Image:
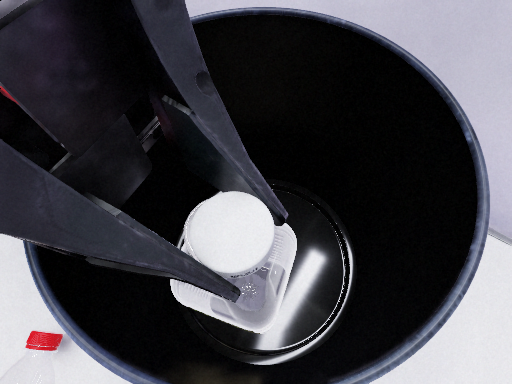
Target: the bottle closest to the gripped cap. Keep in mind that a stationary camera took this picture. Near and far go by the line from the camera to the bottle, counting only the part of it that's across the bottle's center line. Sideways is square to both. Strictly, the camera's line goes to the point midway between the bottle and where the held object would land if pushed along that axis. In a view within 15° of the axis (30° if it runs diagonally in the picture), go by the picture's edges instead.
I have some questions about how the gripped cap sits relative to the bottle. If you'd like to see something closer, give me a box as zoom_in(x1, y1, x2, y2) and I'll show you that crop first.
zoom_in(180, 160, 340, 320)
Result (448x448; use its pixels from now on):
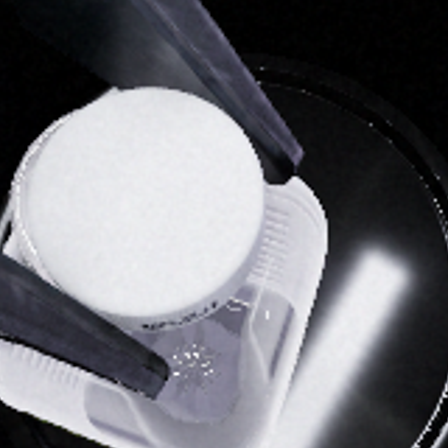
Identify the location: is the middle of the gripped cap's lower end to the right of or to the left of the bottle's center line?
Right
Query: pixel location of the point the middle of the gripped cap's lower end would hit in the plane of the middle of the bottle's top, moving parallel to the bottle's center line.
(153, 216)
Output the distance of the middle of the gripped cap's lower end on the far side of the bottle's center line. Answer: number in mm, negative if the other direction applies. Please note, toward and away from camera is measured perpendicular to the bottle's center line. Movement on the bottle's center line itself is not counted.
-8.6
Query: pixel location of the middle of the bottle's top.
(108, 188)
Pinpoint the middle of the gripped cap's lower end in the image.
(153, 216)
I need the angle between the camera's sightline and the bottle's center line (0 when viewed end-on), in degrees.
22 degrees
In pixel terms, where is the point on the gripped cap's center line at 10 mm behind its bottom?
(146, 198)
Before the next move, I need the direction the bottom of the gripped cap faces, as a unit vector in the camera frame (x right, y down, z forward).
[0.06, 0.44, 0.89]
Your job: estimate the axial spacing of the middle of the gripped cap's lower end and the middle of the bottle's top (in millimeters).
0.3 mm
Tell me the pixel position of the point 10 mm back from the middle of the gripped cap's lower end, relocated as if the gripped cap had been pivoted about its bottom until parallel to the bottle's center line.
(146, 197)
